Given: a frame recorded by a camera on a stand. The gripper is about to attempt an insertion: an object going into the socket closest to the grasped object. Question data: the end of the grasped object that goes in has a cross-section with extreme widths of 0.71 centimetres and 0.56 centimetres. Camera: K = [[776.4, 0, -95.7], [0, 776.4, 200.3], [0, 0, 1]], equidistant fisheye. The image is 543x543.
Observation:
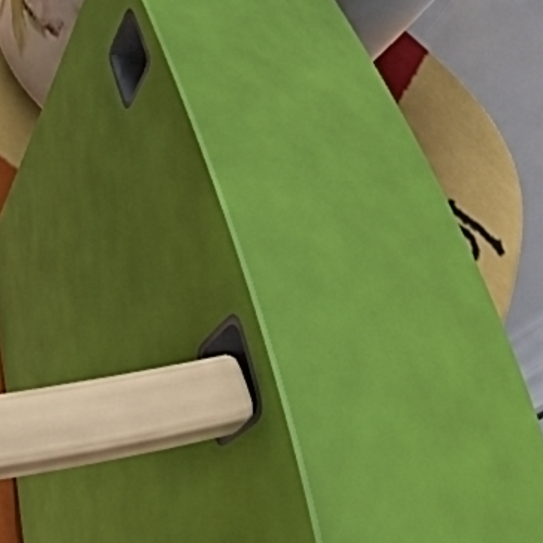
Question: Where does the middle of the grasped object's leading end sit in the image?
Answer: x=239, y=392
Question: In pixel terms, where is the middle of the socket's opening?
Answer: x=227, y=381
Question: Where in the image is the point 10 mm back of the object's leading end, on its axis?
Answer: x=147, y=411
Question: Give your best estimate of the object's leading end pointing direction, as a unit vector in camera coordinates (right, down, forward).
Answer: [0.99, -0.11, 0.06]
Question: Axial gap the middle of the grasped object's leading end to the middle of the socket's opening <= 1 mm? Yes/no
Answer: Yes
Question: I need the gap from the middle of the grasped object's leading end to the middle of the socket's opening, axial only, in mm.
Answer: 0.8
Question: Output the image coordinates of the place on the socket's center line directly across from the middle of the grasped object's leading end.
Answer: x=221, y=381
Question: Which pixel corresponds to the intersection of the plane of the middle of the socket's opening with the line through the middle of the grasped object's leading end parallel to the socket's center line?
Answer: x=245, y=392
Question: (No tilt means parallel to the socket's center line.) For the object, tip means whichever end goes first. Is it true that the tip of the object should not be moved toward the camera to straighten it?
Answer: Yes
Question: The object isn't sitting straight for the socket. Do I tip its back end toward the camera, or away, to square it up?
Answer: Toward
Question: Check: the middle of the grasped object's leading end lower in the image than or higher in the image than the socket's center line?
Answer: Lower
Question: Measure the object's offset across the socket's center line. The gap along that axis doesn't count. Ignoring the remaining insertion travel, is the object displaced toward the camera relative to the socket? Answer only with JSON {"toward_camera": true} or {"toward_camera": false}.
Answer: {"toward_camera": true}
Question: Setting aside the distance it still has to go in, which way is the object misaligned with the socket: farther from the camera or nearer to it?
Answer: Nearer
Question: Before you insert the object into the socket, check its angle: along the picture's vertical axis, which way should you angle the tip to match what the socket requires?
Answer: Down
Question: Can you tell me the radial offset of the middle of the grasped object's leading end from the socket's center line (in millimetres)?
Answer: 3.6
